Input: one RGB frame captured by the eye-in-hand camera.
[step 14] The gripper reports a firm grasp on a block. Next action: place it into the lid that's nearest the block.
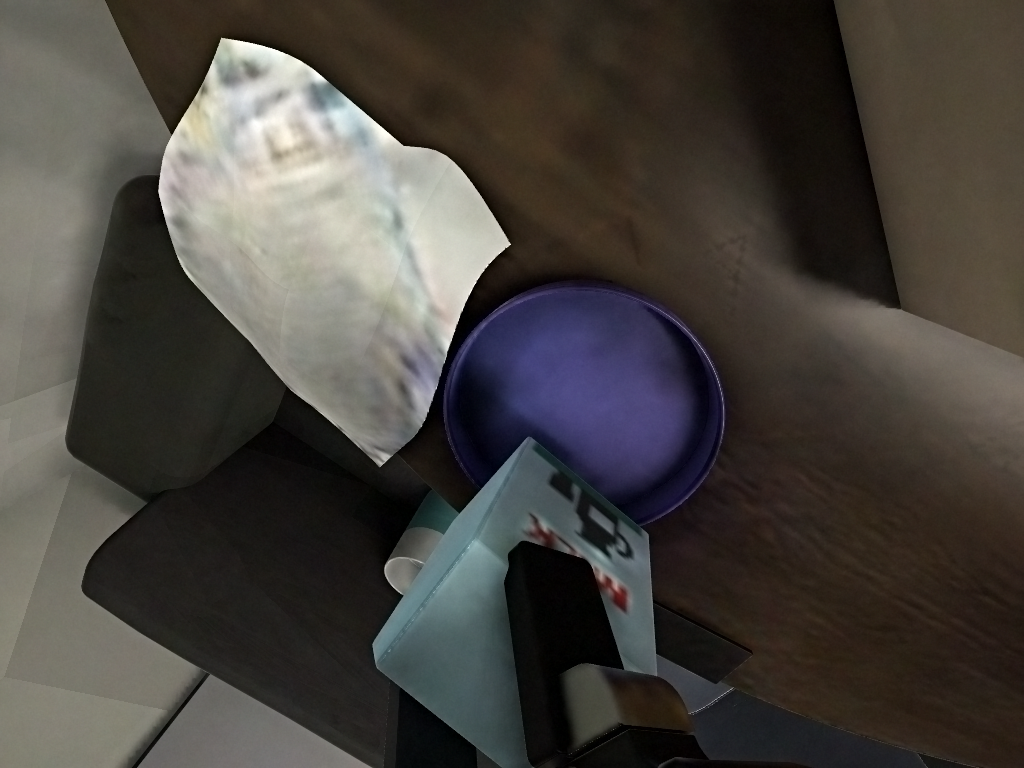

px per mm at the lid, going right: 3.0
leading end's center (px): x=544, y=527

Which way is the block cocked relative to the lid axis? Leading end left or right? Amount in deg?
right, 6°
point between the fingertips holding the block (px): x=484, y=607
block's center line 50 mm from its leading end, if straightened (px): x=521, y=666
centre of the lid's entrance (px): x=575, y=425

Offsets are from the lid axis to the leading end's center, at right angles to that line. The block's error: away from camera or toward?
Away from the camera.

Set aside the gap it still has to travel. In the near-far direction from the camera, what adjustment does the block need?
Move it nearer the camera.

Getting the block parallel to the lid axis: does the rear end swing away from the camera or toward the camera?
away

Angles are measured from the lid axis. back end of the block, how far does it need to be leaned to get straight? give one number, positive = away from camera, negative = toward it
+4°
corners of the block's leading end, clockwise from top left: x=529, y=434, x=651, y=534, x=558, y=609, x=451, y=521
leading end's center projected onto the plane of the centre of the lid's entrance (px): x=548, y=503
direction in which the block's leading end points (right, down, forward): [0.27, -0.31, 0.91]
